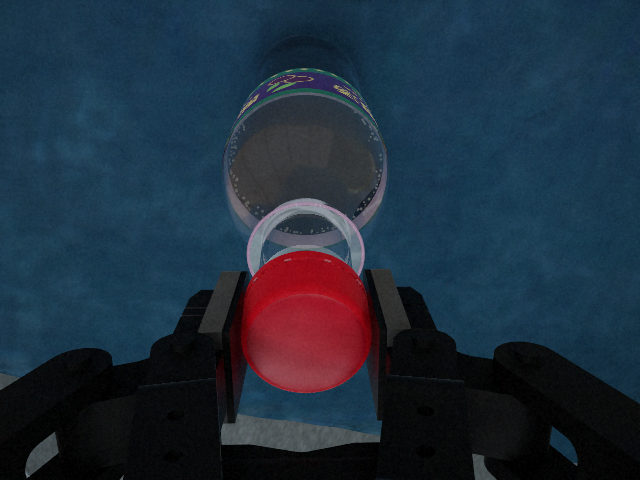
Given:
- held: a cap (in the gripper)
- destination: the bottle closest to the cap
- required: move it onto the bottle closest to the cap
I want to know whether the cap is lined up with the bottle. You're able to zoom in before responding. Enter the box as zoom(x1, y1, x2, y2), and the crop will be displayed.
zoom(210, 170, 430, 390)
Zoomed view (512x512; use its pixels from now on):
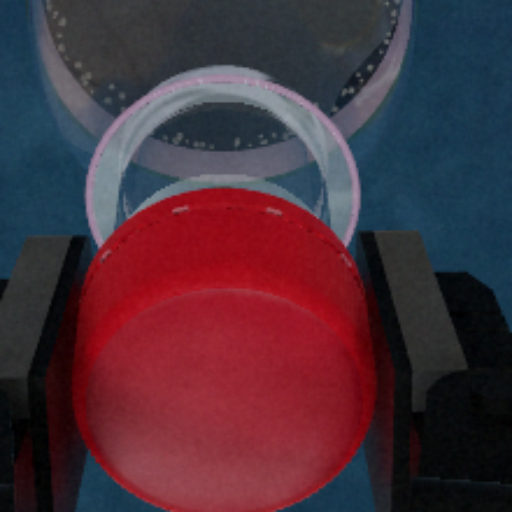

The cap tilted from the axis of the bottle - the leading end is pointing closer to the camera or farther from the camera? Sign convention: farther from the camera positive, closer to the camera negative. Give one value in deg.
1

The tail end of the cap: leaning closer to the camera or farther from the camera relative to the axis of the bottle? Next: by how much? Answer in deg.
closer, 1°

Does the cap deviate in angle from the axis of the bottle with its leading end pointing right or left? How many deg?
left, 1°

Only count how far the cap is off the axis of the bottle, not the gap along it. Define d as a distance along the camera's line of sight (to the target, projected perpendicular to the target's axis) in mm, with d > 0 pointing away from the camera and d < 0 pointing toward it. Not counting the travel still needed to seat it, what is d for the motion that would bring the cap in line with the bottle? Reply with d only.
-1.8

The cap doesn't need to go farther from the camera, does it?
No, it doesn't.

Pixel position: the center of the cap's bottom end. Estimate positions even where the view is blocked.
(223, 313)

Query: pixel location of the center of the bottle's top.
(223, 273)

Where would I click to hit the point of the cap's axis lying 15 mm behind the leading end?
(224, 395)

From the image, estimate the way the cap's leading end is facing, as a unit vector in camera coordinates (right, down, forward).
[-0.03, -0.44, 0.90]

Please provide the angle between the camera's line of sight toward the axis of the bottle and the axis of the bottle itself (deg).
31°

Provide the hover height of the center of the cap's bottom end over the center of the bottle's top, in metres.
0.0053 m

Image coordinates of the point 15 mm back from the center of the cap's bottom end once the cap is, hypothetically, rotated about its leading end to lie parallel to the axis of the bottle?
(222, 397)

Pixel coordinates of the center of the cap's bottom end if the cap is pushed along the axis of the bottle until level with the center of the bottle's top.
(223, 287)
